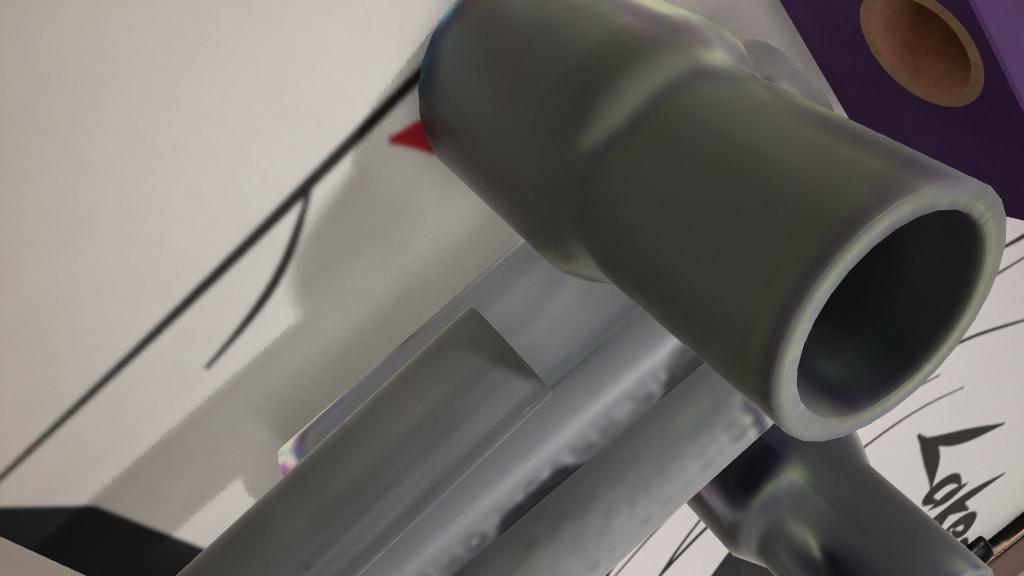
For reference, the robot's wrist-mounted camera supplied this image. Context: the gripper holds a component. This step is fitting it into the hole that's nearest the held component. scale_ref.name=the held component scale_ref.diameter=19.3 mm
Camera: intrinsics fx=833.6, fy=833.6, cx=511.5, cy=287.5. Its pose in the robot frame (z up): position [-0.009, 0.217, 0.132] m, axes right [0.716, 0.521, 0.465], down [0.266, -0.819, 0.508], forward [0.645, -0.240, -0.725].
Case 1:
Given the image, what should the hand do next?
Move the component 6.5 mm toward the bottom of the picture and 3.8 mm to the far side. Then slide it straight in.

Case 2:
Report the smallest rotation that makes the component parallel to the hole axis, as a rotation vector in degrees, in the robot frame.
[2, -1, 0]

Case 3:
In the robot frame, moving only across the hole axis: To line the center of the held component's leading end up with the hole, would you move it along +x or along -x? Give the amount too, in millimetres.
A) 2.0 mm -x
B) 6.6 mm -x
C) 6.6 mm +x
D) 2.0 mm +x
C

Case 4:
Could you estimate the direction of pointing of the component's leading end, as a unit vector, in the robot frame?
[0.38, 0.92, -0.05]

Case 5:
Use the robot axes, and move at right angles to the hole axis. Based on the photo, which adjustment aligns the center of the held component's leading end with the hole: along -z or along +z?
+z
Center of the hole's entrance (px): (918, 47)
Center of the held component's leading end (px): (512, 348)
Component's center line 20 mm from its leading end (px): (419, 434)
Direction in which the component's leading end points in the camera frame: [0.73, -0.68, 0.06]
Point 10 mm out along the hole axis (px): (873, 86)
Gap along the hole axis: 83.5 mm
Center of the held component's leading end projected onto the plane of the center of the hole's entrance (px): (901, 9)
